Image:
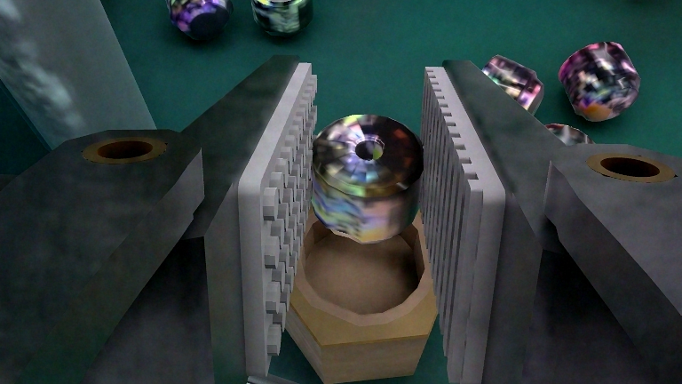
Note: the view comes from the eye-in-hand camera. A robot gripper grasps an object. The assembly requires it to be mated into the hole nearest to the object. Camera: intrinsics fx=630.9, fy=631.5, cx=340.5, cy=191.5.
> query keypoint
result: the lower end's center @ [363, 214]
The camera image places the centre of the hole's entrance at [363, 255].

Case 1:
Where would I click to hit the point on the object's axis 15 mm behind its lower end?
[368, 157]
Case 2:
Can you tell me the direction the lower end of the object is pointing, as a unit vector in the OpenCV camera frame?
[-0.02, 0.65, 0.76]
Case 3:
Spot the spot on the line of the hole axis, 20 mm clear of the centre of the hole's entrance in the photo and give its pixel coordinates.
[366, 208]
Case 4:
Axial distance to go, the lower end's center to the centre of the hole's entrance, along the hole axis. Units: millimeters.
16.3 mm
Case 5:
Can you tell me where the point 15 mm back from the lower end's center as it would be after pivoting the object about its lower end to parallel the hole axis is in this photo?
[366, 171]
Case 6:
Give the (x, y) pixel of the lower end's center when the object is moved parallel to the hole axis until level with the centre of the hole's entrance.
[361, 251]
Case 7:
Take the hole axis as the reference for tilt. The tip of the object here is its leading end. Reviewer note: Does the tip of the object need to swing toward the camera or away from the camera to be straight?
The tip needs to swing 11.4° away from the camera.
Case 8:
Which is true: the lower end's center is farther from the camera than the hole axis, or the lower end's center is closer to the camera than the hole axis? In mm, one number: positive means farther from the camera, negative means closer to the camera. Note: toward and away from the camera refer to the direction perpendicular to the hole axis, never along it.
0.7
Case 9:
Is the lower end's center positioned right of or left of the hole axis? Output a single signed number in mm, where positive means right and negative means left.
-0.5
